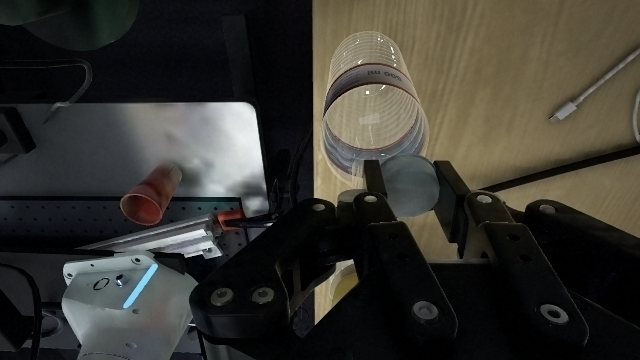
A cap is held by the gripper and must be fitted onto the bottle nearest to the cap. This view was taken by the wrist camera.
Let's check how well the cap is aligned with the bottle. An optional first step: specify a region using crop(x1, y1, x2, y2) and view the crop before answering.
crop(320, 90, 510, 280)
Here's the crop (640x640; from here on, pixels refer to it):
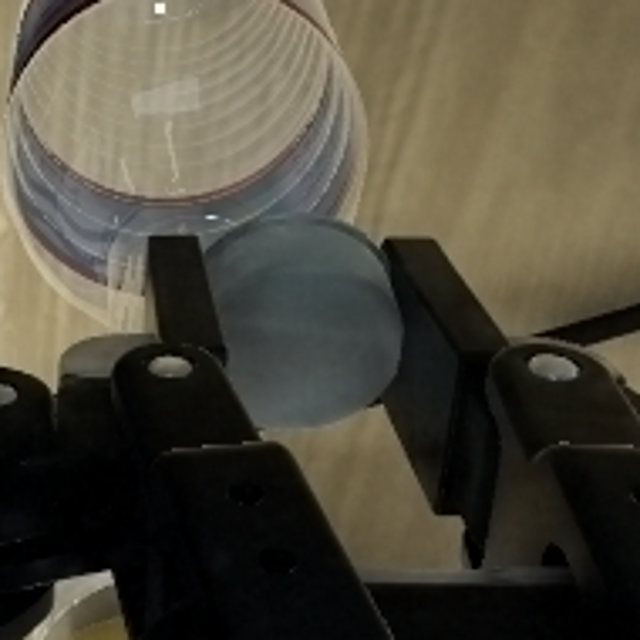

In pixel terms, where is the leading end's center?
(286, 302)

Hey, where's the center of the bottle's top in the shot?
(196, 321)

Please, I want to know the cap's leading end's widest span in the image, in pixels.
216 px

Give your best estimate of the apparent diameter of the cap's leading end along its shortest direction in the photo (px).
171 px

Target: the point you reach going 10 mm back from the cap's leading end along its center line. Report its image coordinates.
(297, 345)

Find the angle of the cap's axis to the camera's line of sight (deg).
35 degrees

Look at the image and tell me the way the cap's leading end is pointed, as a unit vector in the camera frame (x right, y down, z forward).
[0.05, -0.56, 0.83]

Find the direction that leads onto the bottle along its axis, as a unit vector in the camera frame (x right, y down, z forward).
[0.07, -0.57, 0.82]

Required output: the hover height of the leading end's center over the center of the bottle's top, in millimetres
2 mm

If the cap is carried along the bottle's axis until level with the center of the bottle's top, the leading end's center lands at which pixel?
(284, 292)

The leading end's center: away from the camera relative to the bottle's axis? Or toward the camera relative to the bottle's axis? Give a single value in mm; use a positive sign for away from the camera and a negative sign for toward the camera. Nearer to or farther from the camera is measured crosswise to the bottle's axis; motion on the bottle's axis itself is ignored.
-3

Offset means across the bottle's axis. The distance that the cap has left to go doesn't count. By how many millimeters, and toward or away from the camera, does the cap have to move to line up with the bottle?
3 mm away from the camera.

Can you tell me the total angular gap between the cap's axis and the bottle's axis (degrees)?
1 degree
